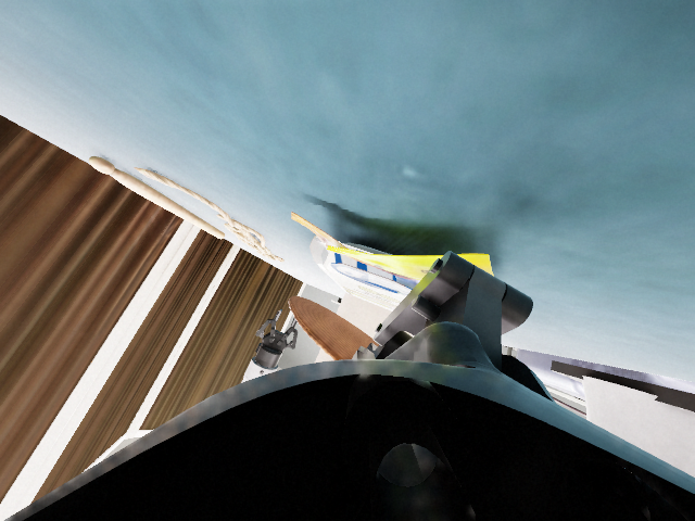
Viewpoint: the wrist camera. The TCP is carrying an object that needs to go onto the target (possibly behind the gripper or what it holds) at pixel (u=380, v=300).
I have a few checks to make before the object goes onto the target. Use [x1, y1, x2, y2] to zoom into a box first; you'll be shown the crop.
[220, 120, 550, 450]
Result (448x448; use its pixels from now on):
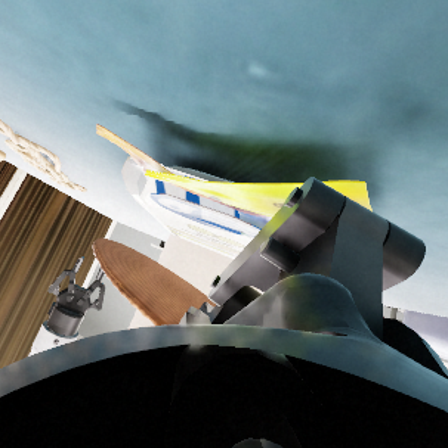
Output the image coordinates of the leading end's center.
[194, 303]
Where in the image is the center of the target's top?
[218, 244]
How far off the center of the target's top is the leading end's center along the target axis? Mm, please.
44.2 mm
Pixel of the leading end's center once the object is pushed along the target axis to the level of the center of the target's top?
[216, 243]
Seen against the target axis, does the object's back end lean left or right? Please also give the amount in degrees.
Left, 12°
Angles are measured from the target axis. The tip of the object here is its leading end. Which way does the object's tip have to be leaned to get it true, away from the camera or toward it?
Away
